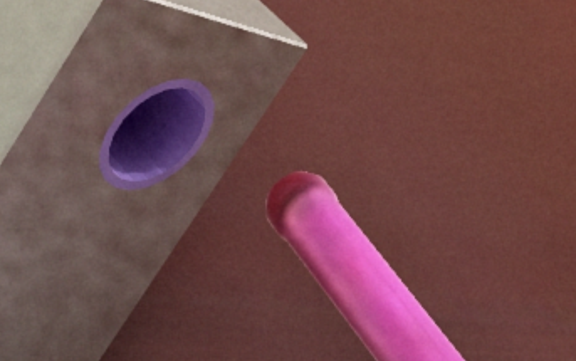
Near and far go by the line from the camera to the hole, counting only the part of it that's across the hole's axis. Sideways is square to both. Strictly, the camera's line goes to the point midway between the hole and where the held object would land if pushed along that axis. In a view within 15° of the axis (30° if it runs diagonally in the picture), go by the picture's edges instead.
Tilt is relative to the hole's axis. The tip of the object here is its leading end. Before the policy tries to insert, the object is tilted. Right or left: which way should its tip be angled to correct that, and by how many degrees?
Left, 5.5 degrees

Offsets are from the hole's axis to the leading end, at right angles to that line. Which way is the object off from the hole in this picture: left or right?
right

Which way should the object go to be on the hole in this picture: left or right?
left

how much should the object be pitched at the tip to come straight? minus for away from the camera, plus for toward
-1.6°
